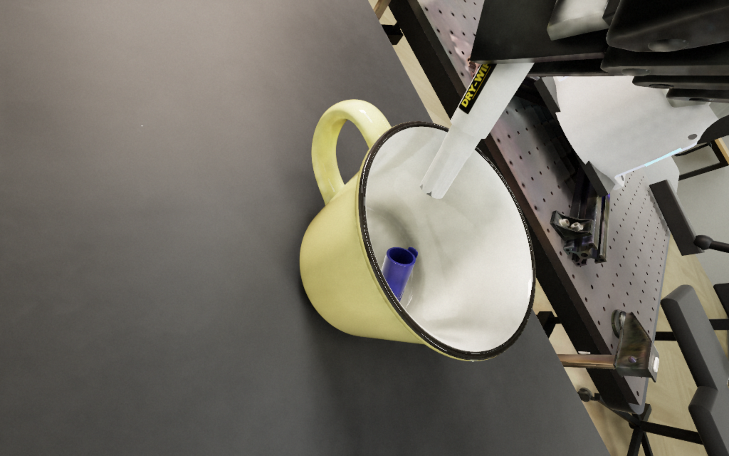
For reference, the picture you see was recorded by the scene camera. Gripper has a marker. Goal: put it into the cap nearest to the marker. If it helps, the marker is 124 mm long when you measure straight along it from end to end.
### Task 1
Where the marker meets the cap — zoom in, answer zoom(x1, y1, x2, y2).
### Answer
zoom(230, 60, 490, 320)
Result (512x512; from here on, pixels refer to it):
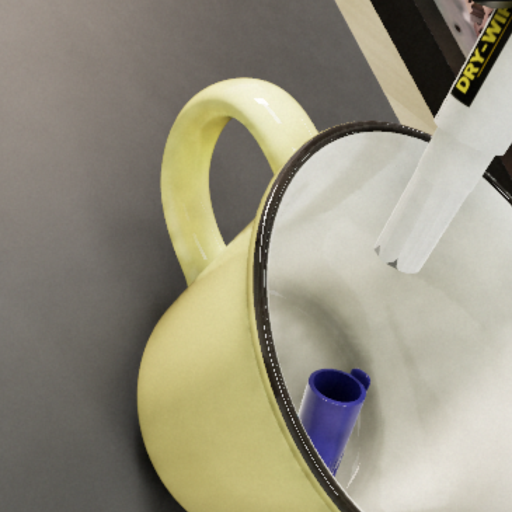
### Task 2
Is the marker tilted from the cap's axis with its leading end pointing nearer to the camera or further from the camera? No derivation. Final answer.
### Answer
further
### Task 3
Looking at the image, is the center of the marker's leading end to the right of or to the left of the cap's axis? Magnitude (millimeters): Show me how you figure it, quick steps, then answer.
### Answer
Leading end at [397, 257], cap at [337, 385]
Gap along the axis ≈ 38.3 mm
Pushed straight in, it lands at [351, 385]
Its miss has a component of 13.1 px to the right
Scale that way ≈ 3.78 px/mm
Offset = 13.1 / 3.78 = 3.5 mm
So: right, 3.5 mm
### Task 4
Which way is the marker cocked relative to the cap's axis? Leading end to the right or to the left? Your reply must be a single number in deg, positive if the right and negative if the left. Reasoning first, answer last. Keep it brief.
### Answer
Leading end at [397, 257]
30 mm back along its center line: [469, 135]
If it were straight, that would be at [444, 123]
The difference has a component of 26.8 px to the right
At about 5.13 px/mm, that's 26.8 / 5.13 = 5.2 mm
Its back end leans asin(5.2 / 30) = 10° that way, so its leading end points to the left
So: -10
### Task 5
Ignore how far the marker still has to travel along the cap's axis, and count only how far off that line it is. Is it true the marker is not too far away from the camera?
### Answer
No
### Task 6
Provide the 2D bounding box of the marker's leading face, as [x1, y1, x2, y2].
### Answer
[373, 242, 420, 273]
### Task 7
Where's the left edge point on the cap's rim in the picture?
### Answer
[313, 377]
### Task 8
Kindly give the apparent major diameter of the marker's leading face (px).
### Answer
51 px
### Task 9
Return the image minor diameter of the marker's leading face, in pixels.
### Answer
22 px
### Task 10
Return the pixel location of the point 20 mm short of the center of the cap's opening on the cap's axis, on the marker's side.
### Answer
[358, 323]
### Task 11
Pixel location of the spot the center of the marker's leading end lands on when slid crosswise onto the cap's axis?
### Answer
[381, 256]
